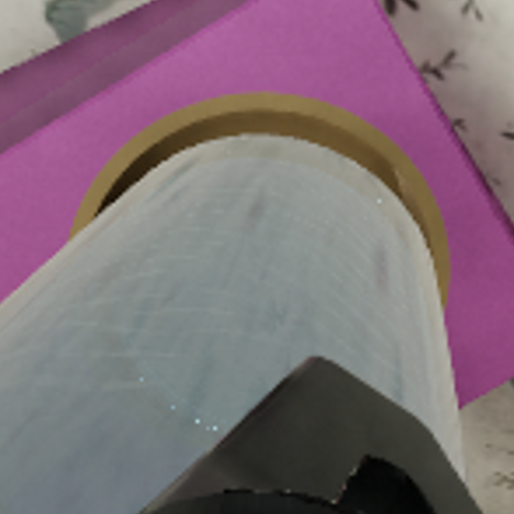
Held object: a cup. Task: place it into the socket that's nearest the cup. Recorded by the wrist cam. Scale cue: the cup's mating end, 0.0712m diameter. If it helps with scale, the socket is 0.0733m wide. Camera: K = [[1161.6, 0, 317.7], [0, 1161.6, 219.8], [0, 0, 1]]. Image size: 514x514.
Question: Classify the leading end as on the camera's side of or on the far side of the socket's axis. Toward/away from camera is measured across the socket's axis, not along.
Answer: Camera's side

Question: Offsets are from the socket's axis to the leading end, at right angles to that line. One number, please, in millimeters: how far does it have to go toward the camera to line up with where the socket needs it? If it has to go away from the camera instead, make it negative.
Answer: -2.7 mm

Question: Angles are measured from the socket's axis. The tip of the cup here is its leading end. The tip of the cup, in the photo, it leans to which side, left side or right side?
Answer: right

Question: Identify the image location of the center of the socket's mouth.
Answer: [260, 282]

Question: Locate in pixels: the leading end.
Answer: [266, 296]

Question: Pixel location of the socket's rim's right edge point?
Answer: [432, 249]

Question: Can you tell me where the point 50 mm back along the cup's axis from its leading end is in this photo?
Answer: [220, 426]

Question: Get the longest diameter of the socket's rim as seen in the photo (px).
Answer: 352 px

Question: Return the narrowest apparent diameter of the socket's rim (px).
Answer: 327 px

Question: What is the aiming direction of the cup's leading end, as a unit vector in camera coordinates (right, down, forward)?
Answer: [0.10, -0.34, 0.93]

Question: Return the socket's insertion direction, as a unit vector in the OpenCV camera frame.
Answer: [-0.11, -0.31, 0.95]

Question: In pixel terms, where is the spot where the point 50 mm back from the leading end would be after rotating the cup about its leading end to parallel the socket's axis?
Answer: [289, 415]

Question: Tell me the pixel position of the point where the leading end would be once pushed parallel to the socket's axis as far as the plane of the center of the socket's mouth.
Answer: [261, 270]

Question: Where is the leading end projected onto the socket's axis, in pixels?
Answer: [265, 309]
